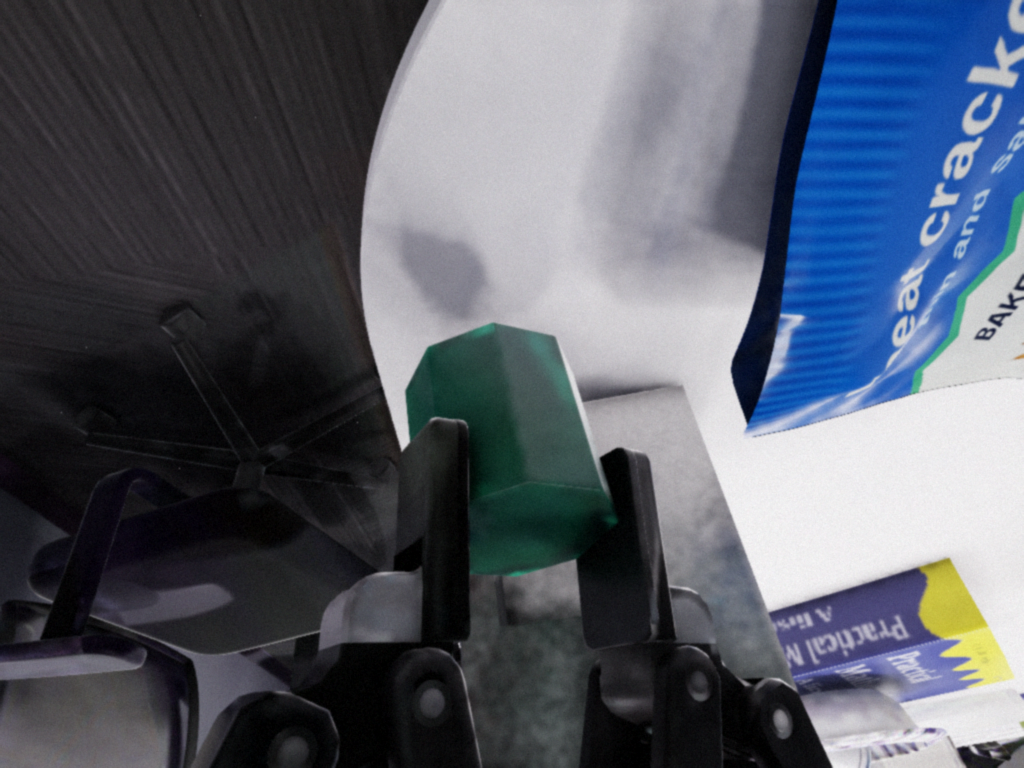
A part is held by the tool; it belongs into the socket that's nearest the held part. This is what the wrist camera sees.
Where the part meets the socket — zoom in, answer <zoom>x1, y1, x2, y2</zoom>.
<zoom>330, 310, 730, 710</zoom>
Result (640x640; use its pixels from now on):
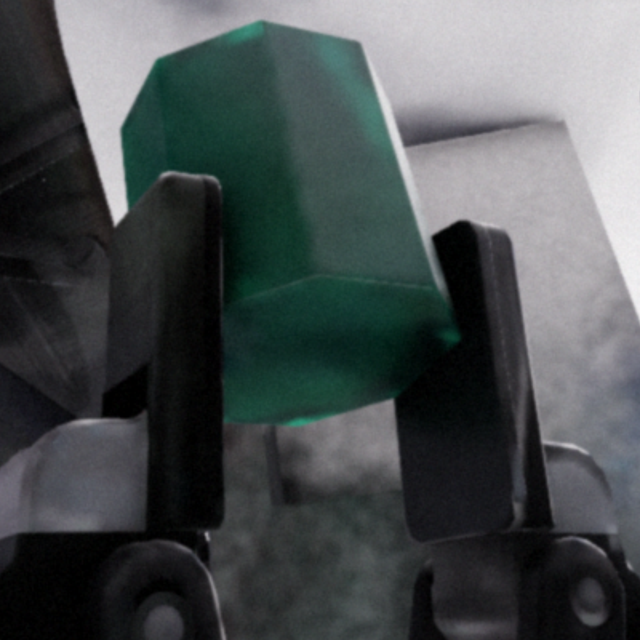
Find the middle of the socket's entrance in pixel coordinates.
(369, 367)
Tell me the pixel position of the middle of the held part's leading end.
(322, 286)
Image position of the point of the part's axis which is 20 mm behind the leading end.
(276, 223)
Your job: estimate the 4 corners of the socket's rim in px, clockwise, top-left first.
(246, 279), (454, 242), (514, 470), (271, 511)
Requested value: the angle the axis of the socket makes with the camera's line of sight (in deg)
23.6°
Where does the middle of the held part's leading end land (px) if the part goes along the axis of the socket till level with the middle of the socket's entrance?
(343, 379)
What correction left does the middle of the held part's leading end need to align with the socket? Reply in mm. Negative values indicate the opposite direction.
-5.0
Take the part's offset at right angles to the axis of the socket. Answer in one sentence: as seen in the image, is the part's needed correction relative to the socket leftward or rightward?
Its needed correction is rightward.
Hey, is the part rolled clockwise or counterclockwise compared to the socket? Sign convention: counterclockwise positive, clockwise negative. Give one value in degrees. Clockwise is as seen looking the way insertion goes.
3.1
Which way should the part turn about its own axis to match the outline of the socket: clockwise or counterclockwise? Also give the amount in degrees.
clockwise, 3.1°
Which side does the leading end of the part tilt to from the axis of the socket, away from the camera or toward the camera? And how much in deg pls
away, 0.3°
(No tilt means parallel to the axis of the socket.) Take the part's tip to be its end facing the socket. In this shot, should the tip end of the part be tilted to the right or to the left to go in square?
It should be tilted to the left.
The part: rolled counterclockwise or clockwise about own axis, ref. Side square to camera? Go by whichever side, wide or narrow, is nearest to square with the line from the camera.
clockwise
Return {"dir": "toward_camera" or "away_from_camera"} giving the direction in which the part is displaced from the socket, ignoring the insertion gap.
{"dir": "toward_camera"}
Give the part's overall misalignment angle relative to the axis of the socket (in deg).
11.7°
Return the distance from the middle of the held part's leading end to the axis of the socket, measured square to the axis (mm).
5.2 mm
